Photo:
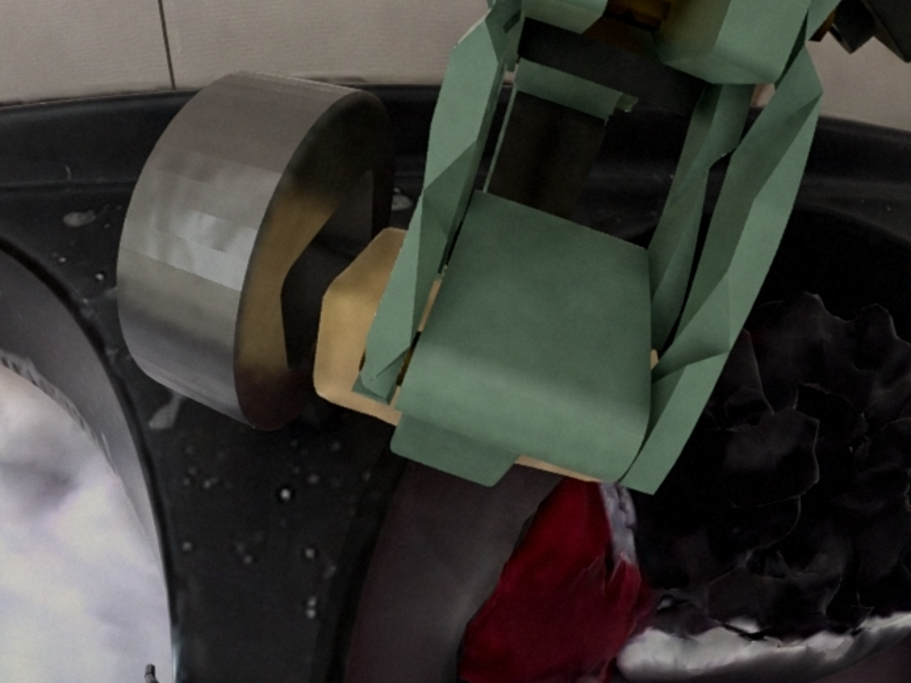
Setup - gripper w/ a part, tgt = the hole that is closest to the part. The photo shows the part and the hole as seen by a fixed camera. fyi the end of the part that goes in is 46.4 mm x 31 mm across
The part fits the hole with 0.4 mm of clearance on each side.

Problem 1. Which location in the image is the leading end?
(347, 301)
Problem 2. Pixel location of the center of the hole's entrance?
(333, 266)
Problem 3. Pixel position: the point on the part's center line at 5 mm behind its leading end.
(366, 307)
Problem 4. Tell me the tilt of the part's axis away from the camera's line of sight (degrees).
75.8
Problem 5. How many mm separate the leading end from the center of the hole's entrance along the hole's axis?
3.9 mm
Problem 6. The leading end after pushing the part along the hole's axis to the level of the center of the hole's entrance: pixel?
(333, 296)
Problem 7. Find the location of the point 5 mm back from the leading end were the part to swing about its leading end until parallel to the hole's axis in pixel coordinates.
(366, 308)
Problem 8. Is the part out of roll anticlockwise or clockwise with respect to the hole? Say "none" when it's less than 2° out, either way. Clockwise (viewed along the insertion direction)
Clockwise
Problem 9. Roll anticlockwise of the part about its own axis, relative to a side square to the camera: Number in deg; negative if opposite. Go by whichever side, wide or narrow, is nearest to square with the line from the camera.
29.9
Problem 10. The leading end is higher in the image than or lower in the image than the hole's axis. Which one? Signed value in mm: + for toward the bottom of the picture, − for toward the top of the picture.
6.8
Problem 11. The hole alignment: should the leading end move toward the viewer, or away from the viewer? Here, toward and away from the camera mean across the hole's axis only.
Toward
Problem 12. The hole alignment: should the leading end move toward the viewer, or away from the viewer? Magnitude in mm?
7.3 mm toward
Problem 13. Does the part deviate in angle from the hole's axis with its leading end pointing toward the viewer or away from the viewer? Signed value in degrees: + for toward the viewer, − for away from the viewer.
2.2
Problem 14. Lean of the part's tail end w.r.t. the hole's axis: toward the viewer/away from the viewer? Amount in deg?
2.2° away
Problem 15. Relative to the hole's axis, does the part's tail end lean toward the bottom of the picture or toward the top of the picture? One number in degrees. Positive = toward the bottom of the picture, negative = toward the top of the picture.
-2.0
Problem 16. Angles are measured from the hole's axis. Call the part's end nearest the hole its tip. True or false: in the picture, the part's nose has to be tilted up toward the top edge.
True
